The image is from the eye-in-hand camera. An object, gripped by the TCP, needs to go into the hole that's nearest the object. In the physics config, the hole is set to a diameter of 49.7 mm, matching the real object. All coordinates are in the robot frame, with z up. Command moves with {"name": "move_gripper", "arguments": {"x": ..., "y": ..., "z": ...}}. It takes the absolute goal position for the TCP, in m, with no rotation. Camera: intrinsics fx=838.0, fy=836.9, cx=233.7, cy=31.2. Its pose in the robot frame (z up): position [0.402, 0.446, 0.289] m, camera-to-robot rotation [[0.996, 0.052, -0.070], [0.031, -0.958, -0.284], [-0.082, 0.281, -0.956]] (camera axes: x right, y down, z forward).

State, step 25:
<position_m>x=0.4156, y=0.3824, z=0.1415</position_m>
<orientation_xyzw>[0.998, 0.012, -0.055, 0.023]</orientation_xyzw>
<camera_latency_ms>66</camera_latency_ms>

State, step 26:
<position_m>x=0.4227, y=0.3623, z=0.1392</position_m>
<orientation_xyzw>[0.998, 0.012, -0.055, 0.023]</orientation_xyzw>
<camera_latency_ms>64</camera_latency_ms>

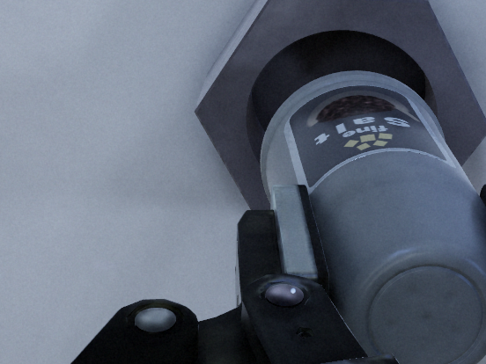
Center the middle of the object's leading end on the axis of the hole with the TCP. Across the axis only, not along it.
{"name": "move_gripper", "arguments": {"x": 0.4205, "y": 0.3660, "z": 0.1392}}
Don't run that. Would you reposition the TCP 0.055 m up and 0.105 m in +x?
{"name": "move_gripper", "arguments": {"x": 0.5277, "y": 0.3623, "z": 0.1942}}
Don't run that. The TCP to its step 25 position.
{"name": "move_gripper", "arguments": {"x": 0.4156, "y": 0.3824, "z": 0.1415}}
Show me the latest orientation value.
[0.998, 0.012, -0.055, 0.023]
